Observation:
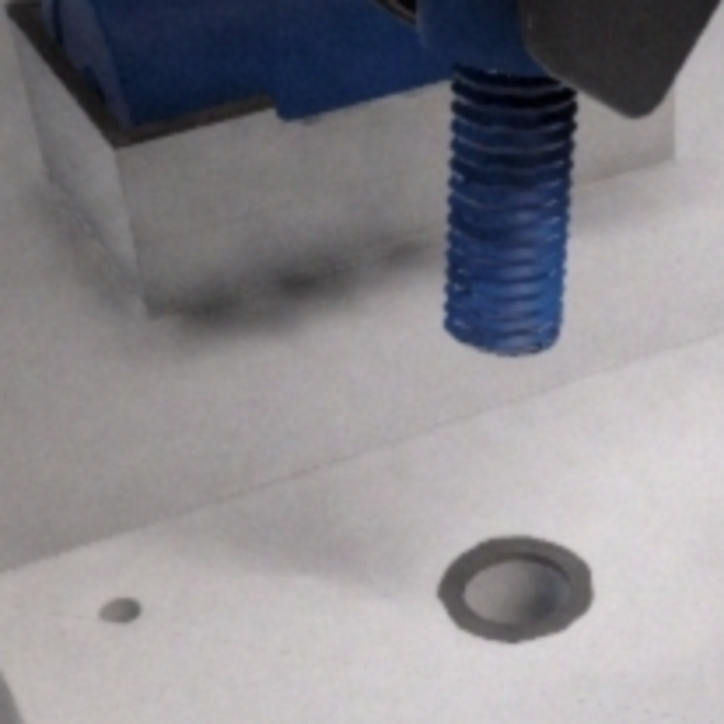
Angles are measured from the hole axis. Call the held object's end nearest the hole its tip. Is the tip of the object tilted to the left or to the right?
The tip is tilted to the left.
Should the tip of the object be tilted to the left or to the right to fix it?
The tip should be tilted to the right.
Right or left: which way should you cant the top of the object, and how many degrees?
Left, 7 degrees
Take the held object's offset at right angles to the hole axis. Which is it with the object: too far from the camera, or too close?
Too close to the camera, 3.0 mm.
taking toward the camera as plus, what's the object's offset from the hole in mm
+3.0 mm
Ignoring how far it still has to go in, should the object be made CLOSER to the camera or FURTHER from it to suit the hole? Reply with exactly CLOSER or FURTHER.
FURTHER
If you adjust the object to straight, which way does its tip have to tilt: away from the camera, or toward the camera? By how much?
Away from the camera, 7 degrees
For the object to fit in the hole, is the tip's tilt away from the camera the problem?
No
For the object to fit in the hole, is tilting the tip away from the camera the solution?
Yes
